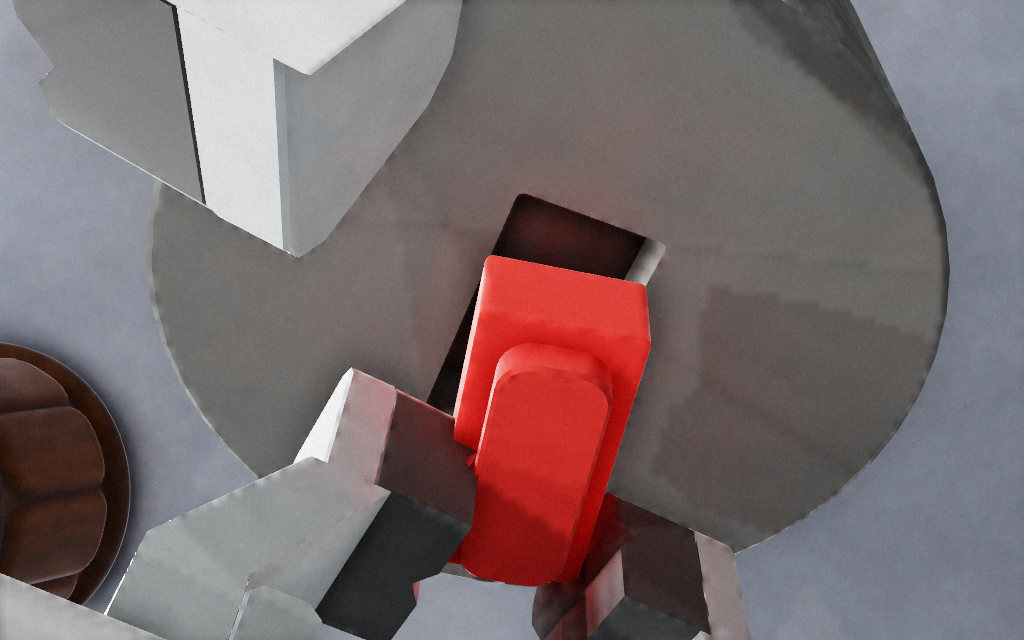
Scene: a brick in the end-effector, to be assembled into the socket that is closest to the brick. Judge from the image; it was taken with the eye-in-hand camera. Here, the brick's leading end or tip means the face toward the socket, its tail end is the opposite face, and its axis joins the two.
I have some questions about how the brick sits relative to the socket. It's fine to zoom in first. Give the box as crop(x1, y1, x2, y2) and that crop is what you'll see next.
crop(330, 90, 880, 640)
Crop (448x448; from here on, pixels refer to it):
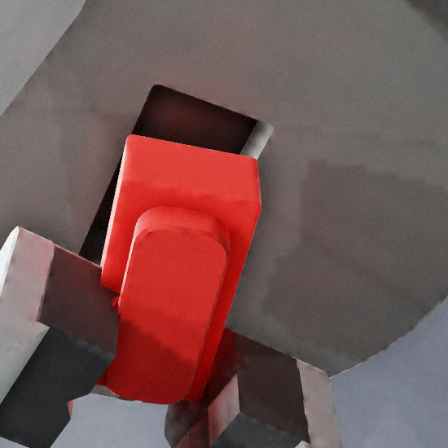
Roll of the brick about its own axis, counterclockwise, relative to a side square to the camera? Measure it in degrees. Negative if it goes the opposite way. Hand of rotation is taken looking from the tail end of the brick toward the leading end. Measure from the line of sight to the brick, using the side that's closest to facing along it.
-9
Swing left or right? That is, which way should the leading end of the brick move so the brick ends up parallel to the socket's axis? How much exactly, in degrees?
1° right
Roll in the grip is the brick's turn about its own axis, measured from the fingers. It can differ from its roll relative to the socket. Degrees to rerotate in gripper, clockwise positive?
+18°
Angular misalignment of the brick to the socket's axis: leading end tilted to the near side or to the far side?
far side
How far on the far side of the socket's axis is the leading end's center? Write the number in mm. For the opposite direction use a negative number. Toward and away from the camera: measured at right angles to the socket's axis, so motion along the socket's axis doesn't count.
0.6
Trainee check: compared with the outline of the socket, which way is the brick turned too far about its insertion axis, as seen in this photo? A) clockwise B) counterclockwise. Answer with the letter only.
B
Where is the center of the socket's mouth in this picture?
(169, 197)
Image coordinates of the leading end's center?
(167, 250)
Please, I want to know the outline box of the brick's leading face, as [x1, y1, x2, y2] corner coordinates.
[86, 132, 259, 350]
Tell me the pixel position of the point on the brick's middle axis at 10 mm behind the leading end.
(164, 299)
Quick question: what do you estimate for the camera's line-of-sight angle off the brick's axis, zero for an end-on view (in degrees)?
36
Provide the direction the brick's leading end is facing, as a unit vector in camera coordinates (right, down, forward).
[0.05, -0.53, 0.84]
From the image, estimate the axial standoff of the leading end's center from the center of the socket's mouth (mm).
10.4
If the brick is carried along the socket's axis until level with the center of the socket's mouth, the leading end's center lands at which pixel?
(171, 200)
